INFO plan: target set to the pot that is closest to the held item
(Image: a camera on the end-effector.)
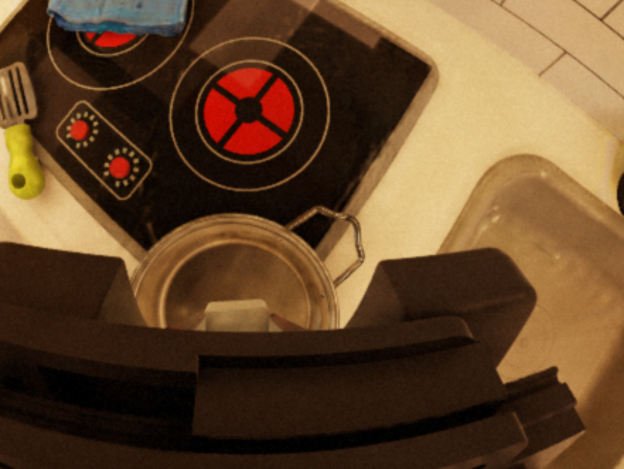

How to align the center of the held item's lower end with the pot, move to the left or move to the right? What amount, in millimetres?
Left, 7 mm
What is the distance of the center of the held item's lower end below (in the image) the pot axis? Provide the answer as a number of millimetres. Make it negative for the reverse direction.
0
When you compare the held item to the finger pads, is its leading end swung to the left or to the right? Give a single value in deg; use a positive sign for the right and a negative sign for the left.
1
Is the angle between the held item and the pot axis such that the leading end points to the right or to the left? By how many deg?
Left, 7°
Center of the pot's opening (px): [226, 322]
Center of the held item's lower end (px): [238, 327]
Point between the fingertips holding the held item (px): [234, 321]
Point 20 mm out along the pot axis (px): [219, 330]
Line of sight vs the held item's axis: 13°
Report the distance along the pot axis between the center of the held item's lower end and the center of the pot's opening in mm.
Unclear when looking along the axis: about 0 to 20 mm. A look from the side would help.
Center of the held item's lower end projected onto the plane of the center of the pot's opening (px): [241, 322]
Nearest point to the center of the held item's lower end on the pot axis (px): [222, 327]
